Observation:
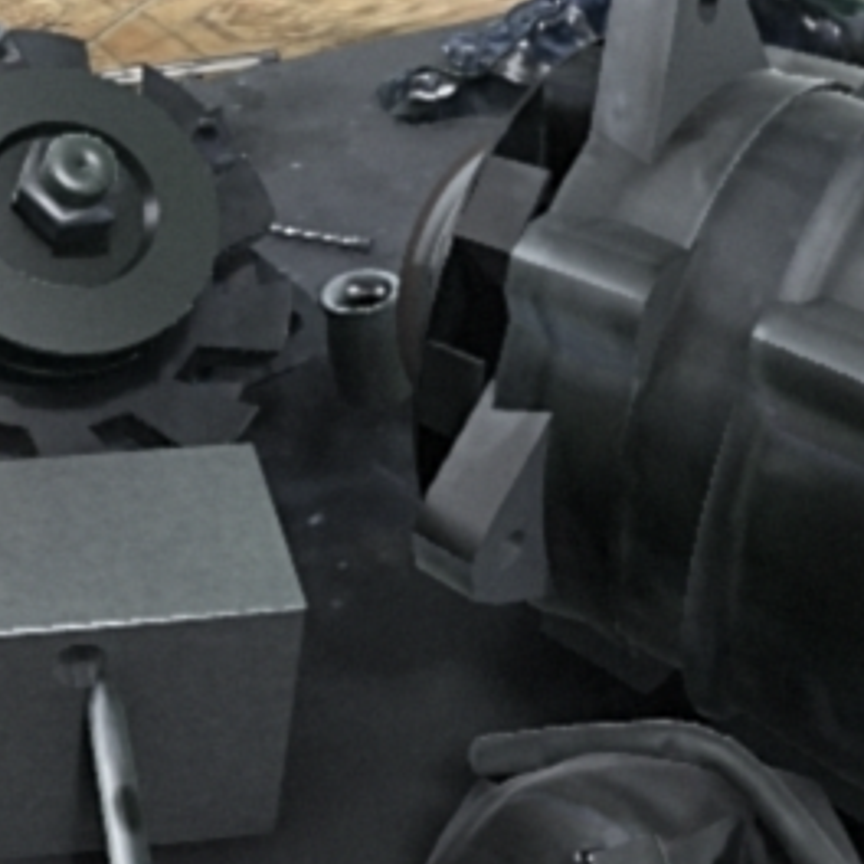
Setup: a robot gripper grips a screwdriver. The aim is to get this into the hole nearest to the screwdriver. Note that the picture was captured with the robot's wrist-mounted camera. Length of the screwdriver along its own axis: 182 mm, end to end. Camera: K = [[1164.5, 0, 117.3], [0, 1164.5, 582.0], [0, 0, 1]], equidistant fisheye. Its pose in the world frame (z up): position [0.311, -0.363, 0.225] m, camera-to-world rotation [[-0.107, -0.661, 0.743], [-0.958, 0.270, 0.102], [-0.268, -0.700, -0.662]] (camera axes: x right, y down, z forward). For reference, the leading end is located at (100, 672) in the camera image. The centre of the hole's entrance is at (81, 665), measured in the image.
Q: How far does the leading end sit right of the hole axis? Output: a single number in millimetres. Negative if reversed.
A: +3
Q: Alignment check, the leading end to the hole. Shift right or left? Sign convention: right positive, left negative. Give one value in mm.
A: -3
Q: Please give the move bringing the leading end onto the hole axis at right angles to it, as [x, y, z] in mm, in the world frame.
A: [0.0, 3.0, 0.9]
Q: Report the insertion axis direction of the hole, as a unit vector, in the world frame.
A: [1.00, 0.00, 0.00]
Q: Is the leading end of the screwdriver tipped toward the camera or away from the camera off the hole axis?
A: toward
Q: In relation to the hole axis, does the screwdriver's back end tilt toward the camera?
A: no
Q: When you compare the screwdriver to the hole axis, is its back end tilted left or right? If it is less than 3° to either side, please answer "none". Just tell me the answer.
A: none
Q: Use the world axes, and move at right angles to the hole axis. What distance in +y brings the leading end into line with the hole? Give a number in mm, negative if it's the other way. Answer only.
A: +3
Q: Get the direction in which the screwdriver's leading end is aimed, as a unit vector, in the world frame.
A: [1.00, 0.01, 0.07]
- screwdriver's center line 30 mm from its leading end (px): (122, 809)
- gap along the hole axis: 2 mm
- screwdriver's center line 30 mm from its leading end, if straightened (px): (117, 803)
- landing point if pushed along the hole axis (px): (98, 664)
